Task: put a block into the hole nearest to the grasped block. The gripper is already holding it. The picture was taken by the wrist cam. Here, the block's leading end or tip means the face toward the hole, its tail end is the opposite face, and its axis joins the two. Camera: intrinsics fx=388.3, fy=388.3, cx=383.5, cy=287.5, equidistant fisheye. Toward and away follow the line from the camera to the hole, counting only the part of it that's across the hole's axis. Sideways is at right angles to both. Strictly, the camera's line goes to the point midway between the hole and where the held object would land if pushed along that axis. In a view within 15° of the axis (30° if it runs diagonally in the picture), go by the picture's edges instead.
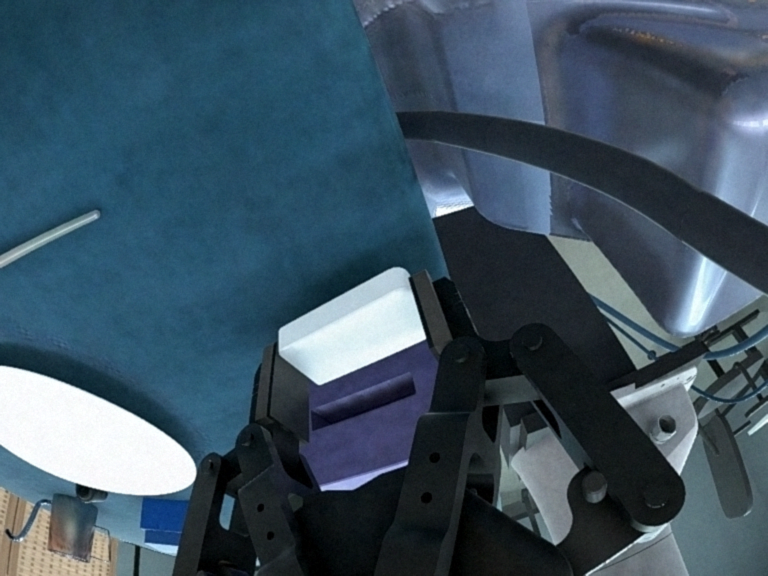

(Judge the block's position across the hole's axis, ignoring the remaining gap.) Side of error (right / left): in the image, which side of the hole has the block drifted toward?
Right
